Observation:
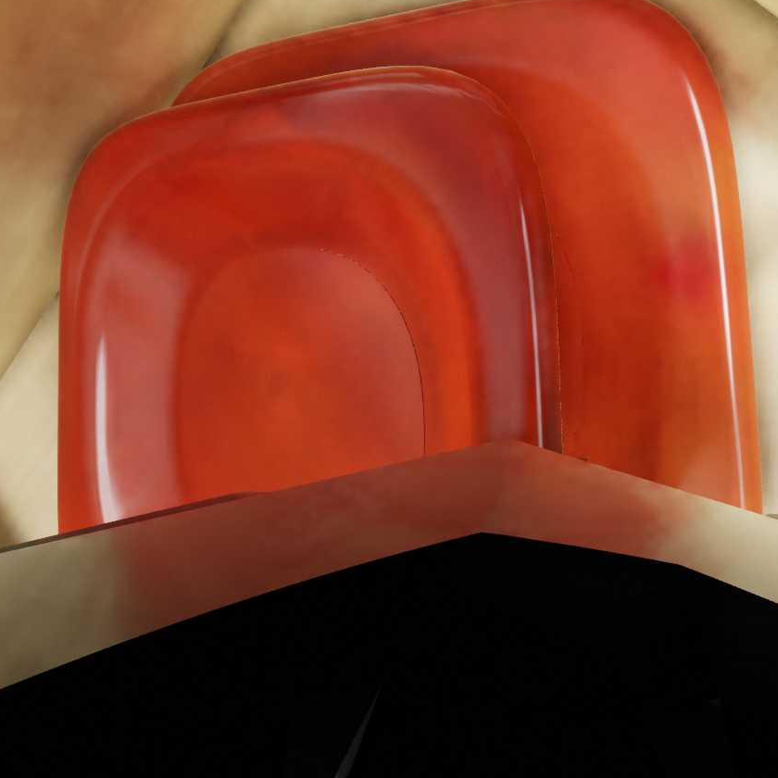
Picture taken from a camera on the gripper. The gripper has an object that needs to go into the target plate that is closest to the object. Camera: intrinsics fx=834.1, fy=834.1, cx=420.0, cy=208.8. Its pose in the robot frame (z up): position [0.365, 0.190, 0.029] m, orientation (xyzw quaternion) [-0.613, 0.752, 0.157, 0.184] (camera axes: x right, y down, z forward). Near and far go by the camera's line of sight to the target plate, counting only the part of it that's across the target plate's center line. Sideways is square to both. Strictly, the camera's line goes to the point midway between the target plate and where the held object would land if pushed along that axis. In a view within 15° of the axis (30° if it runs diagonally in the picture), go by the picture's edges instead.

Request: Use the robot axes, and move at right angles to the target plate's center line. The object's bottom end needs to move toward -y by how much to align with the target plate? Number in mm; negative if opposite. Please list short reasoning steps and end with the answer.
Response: Move toward the bottom of the picture ≈ -7.3 mm, along [-0.99, -0.16, 0.00]
Move further from the camera ≈ -25.3 mm, along [-0.16, 0.99, 0.00]
y: -7.3 × -0.16 + -25.3 × 0.99 = -23.9 mm
=> +23.9
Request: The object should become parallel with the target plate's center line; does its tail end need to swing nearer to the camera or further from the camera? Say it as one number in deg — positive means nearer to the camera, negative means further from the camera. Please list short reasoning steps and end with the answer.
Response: Leading end at (291, 411)
10 mm back along its center line: (260, 418)
If it were straight, that would be at (264, 421)
The difference has a component of 3.2 px further from the camera
At about 3.43 px/mm, that's 3.2 / 3.43 = 0.9 mm
Its tail end leans asin(0.9 / 10) = 5° that way, so its leading end points nearer to the camera
=> +5
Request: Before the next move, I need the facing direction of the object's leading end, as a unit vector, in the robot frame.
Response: [-0.08, -0.11, -0.99]
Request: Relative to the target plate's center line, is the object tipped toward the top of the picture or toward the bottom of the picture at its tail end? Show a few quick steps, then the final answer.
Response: Leading end at (291, 411)
10 mm back along its center line: (260, 418)
If it were straight, that would be at (264, 421)
The difference has a component of 4.2 px toward the top of the picture
At about 4.47 px/mm, that's 4.2 / 4.47 = 0.9 mm
Its tail end leans asin(0.9 / 10) = 5° that way, so its leading end points toward the bottom of the picture
=> Up
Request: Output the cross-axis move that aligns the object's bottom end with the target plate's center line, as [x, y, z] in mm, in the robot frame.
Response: [11.3, -23.8, 0.0]
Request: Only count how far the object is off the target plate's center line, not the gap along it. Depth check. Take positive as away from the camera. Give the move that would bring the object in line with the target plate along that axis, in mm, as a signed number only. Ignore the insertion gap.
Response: -25.3
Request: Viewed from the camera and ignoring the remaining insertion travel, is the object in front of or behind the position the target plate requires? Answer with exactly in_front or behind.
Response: behind
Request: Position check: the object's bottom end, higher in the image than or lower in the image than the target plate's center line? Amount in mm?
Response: Lower, 7.3 mm
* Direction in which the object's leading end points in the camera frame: [0.57, 0.05, 0.82]
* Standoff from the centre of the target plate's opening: 11.9 mm
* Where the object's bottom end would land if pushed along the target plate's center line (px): (320, 401)
